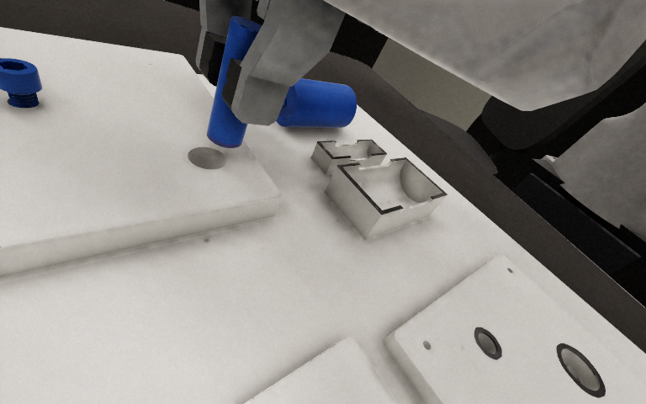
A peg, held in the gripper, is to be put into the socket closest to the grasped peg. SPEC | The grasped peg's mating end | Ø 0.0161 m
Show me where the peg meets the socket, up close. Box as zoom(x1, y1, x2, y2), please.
zoom(130, 20, 330, 220)
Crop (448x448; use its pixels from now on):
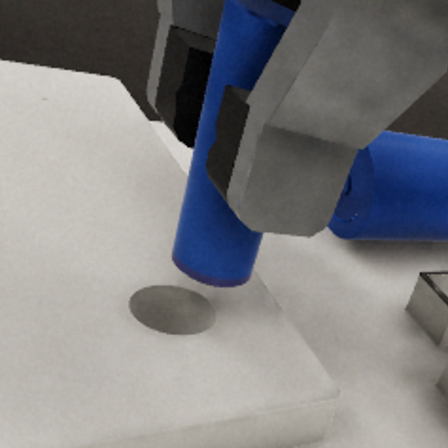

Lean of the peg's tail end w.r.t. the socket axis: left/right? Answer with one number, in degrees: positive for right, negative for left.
+3

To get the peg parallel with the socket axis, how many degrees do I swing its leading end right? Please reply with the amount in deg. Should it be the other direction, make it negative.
+3

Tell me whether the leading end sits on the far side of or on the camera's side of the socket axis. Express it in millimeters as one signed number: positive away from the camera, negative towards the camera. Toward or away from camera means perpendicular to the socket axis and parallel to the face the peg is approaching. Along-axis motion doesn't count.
+6.2

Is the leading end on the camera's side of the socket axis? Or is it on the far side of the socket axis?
far side
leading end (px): x=211, y=266
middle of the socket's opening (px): x=174, y=308
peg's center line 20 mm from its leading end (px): x=233, y=178
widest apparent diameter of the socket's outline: 88 px
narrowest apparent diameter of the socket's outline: 48 px
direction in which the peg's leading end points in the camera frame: [-0.40, 0.72, 0.56]
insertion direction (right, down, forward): [-0.35, 0.71, 0.61]
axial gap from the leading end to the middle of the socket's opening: 8.0 mm
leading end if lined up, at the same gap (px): x=178, y=276
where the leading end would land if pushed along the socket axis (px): x=206, y=297
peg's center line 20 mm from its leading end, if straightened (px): x=226, y=177
